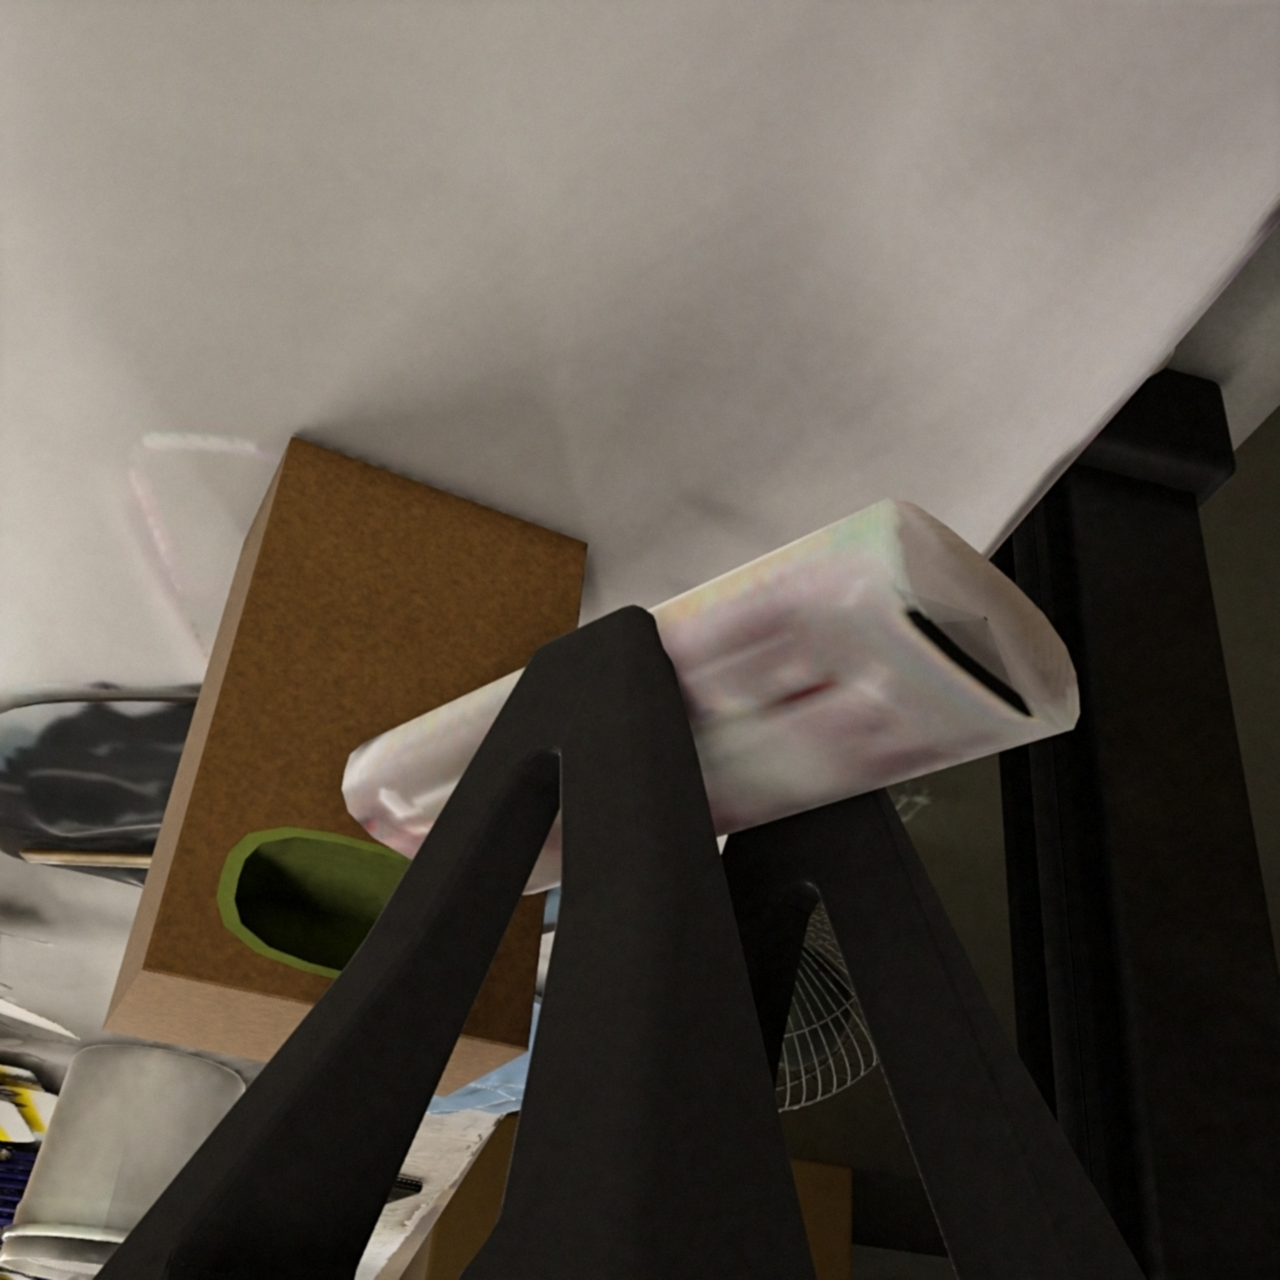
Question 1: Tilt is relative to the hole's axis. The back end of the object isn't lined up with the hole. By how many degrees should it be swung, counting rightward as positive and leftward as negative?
-18.2°
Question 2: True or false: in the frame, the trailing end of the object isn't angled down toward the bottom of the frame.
False
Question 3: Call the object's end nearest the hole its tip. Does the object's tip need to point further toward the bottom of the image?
Yes
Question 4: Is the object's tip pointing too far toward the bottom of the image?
No
